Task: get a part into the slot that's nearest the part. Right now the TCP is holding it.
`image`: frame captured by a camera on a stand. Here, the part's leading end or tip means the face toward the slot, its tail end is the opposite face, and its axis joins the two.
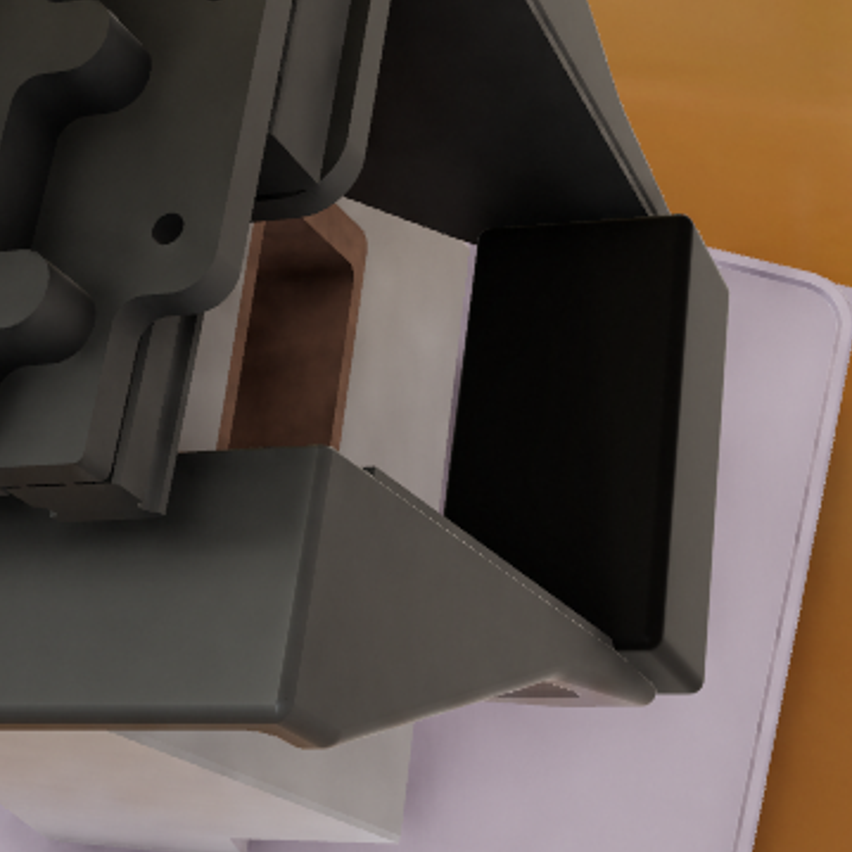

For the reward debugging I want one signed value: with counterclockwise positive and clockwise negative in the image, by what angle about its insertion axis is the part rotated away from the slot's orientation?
-2°

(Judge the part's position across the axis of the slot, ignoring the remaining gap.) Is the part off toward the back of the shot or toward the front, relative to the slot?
Toward the back

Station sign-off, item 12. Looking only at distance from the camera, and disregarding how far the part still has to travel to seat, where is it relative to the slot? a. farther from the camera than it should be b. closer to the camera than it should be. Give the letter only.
a

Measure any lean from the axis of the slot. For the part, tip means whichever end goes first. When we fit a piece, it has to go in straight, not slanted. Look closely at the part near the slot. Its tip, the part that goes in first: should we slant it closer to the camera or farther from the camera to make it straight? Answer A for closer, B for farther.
B

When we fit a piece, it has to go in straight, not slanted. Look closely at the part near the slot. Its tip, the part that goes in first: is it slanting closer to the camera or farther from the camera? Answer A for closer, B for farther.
A

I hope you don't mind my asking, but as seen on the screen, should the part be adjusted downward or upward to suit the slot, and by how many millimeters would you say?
Upward, 4 mm
